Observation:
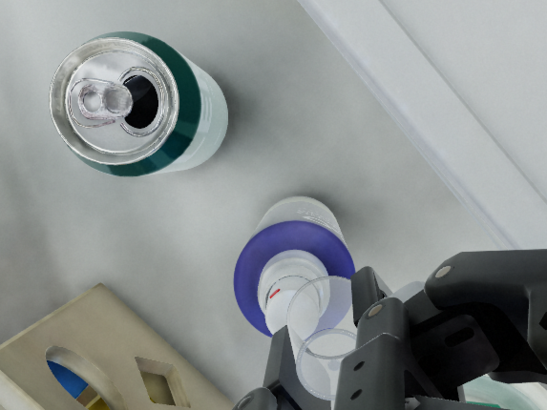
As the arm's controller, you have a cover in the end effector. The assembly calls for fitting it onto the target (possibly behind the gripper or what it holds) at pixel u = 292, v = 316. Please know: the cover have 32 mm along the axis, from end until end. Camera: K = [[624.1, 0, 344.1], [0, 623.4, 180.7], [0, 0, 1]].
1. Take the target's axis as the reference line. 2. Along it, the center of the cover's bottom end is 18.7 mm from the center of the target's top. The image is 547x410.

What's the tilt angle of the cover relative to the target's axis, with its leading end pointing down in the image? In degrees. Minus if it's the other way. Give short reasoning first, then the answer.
Leading end at (330, 317)
30 mm back along its center line: (334, 363)
If it were straight, that would be at (334, 350)
The difference has a component of 13.3 px down in the image
At about 3.97 px/mm, that's 13.3 / 3.97 = 3.4 mm
Its back end leans asin(3.4 / 30) = 7° that way, so its leading end points up in the image
=> -7
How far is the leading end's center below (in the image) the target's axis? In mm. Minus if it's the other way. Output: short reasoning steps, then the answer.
Leading end at (330, 317), target at (292, 316)
Gap along the axis ≈ 18.7 mm
Pushed straight on, it lands at (328, 302)
Its miss has a component of 14.0 px up in the image
Scale that way ≈ 3.04 px/mm
Offset = 14.0 / 3.04 = 4.6 mm
=> -4.6
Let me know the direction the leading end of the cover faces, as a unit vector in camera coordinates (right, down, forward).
[-0.05, -0.16, 0.99]
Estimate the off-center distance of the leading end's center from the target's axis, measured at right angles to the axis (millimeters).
12.7
